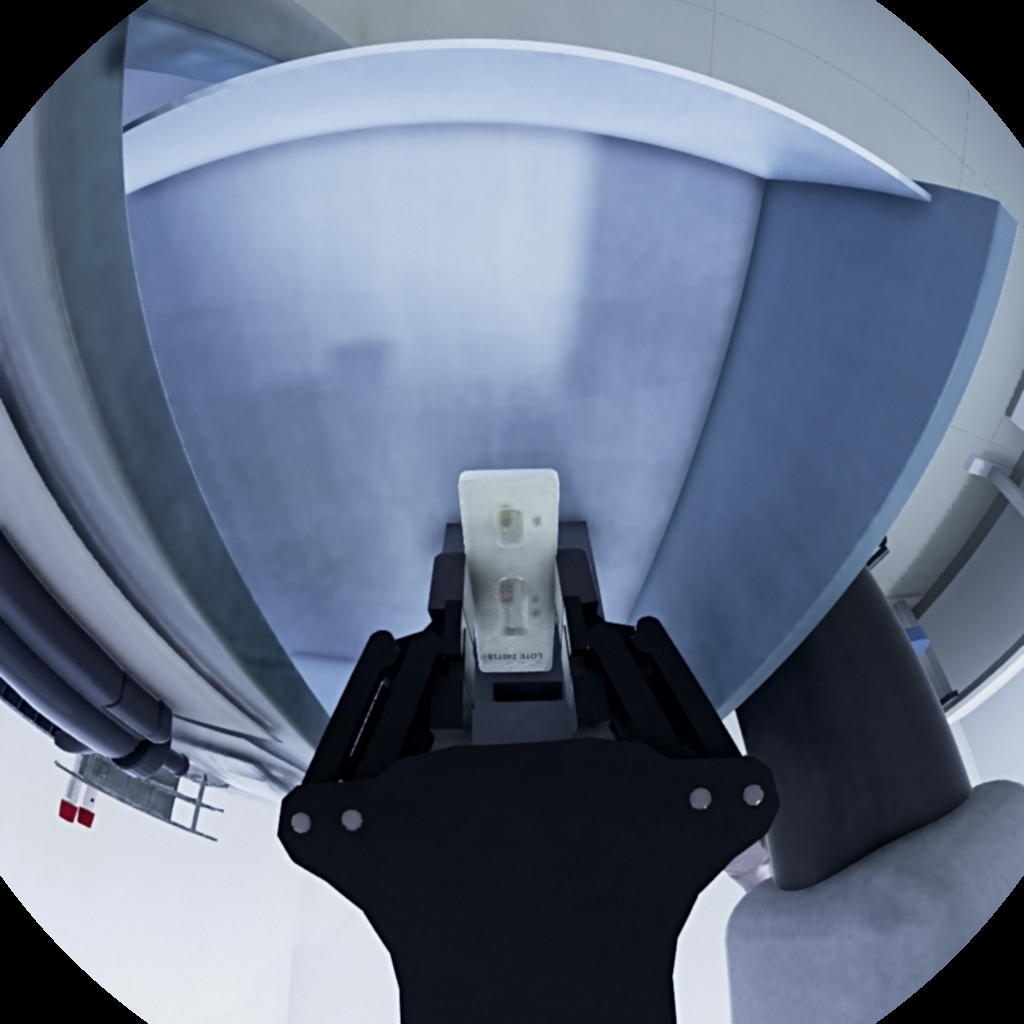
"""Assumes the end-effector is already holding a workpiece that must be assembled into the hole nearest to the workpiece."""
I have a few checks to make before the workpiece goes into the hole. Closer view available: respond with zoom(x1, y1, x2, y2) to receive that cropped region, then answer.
zoom(350, 330, 770, 750)
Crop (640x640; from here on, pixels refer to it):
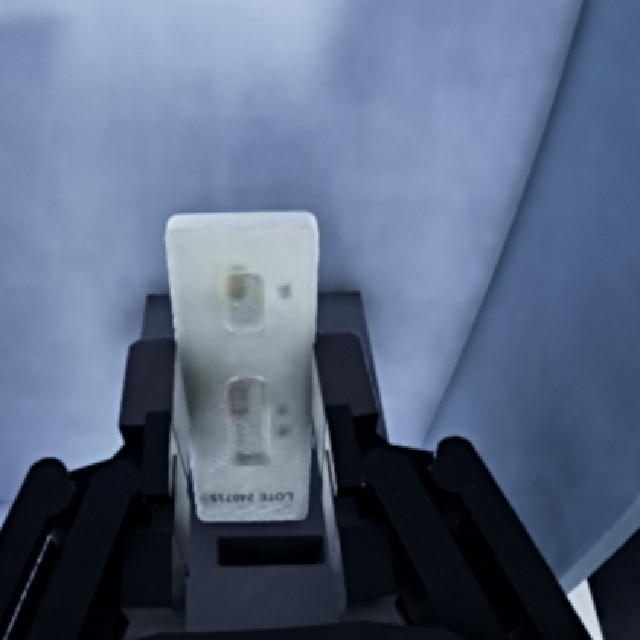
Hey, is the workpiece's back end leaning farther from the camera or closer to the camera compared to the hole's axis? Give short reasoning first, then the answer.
If it were straight, the workpiece would be seen about 29° from end-on
It's seen about 39° from end-on
Its back end leans 39 - 29 = 10° farther from the camera, so its leading end points closer to the camera
So: farther
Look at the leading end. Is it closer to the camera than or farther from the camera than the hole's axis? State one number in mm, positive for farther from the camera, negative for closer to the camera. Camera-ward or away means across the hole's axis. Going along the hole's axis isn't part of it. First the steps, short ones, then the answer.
Leading end at (252, 512), hole at (270, 551)
Gap along the axis ≈ 22.4 mm
Pushed straight in, it lands at (253, 556)
Its miss has a component of 5.2 px closer to the camera
Scale that way ≈ 3.66 px/mm
Offset = 5.2 / 3.66 = 1.4 mm
So: -1.4
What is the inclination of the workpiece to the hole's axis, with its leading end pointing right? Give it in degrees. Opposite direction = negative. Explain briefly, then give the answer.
Leading end at (252, 512)
50 mm back along its center line: (245, 319)
If it were straight, that would be at (251, 356)
The difference has a component of 7.7 px left
At about 6.28 px/mm, that's 7.7 / 6.28 = 1.2 mm
Its back end leans asin(1.2 / 50) = 1° that way, so its leading end points right
So: 1
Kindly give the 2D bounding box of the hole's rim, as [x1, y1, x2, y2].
[216, 534, 325, 566]
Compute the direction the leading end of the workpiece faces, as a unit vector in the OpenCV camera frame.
[0.03, 0.86, 0.51]
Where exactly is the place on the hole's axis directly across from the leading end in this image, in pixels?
(272, 507)
